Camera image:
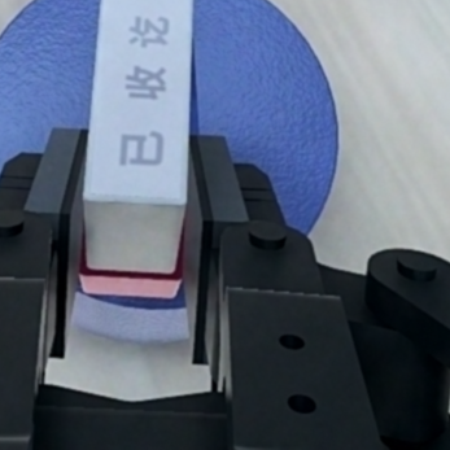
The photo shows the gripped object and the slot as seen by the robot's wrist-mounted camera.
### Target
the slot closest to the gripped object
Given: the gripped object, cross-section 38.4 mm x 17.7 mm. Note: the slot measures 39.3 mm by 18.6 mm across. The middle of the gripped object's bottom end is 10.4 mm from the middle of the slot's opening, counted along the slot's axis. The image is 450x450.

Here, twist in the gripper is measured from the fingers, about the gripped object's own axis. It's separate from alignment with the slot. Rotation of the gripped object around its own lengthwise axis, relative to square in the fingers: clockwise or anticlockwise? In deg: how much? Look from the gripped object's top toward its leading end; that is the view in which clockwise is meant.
Clockwise, 0.6°
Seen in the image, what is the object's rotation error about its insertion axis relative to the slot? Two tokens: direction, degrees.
clockwise 4.5
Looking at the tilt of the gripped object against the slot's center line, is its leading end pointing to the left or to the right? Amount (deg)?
Right, 1.3°
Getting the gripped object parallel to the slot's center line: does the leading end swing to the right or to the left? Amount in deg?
Left, 1.3°
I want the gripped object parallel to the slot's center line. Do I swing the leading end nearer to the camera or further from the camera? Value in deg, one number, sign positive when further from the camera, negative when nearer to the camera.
-4.5
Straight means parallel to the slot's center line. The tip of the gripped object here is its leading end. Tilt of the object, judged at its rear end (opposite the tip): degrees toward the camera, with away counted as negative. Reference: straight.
4.5°
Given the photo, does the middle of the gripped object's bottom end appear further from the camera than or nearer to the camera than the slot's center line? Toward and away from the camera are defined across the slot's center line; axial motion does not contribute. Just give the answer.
Nearer
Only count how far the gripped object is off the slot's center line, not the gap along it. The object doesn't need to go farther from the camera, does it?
Yes, it does.
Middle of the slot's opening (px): (157, 113)
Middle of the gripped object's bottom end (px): (135, 194)
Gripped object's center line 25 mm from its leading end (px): (137, 160)
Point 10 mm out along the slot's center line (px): (160, 95)
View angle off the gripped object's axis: 13.4°
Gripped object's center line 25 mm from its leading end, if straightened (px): (142, 149)
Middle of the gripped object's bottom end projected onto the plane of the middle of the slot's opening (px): (132, 209)
